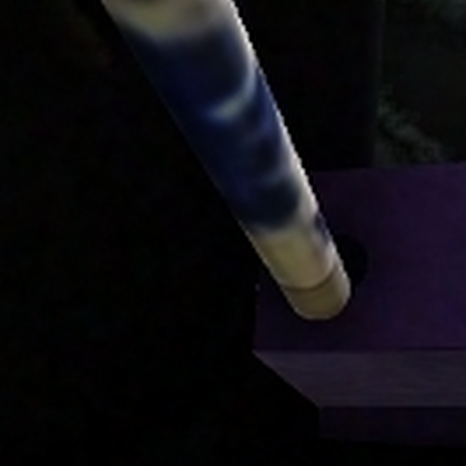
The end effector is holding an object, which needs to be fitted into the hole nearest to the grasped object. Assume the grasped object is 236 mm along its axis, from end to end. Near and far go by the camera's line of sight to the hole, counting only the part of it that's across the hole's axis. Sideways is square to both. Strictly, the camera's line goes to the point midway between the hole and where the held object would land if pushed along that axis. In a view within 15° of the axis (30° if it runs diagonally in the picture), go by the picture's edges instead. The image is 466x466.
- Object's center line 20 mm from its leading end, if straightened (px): [280, 223]

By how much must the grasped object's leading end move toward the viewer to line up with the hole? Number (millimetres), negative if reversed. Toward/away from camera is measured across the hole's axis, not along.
-4.1

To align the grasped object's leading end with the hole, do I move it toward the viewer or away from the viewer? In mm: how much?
4.1 mm away
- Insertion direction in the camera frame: [0.22, 0.42, 0.88]
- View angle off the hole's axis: 25°
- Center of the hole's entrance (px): [337, 262]
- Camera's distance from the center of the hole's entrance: 8.0 cm
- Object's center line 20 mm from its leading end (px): [276, 208]

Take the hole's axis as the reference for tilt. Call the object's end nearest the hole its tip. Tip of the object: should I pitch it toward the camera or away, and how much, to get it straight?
Away, 5°

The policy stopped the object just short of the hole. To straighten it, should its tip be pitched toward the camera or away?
Its tip should be pitched away from the camera.

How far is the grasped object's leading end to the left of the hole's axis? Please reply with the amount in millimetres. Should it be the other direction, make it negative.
3.6
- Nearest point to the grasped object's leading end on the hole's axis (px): [334, 255]
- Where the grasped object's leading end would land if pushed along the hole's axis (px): [325, 302]
